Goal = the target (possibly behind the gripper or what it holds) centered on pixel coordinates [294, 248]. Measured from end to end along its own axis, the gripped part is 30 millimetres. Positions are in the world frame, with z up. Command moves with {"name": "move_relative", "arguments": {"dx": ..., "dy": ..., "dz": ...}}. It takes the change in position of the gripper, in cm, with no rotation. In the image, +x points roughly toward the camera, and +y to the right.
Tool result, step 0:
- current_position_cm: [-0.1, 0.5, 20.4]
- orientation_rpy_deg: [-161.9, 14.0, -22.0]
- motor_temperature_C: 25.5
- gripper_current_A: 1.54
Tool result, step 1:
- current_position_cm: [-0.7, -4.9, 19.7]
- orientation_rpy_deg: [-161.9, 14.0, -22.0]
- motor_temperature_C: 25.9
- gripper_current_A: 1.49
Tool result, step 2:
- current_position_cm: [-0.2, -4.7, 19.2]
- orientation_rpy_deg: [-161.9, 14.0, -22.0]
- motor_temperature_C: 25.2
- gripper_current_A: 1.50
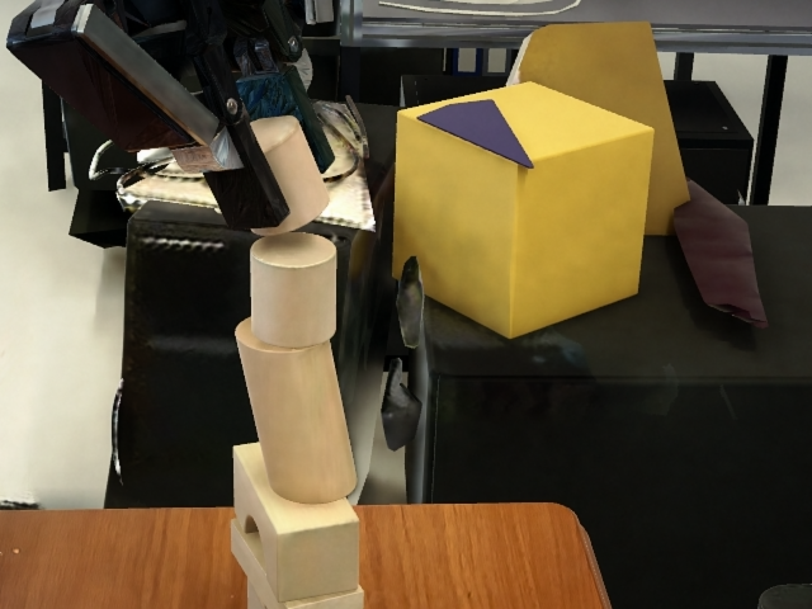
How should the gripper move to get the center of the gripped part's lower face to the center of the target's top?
{"name": "move_relative", "arguments": {"dx": 1.1, "dy": 0.3, "dz": -0.8}}
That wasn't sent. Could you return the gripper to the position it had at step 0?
{"name": "move_relative", "arguments": {"dx": 0.1, "dy": 5.2, "dz": 1.2}}
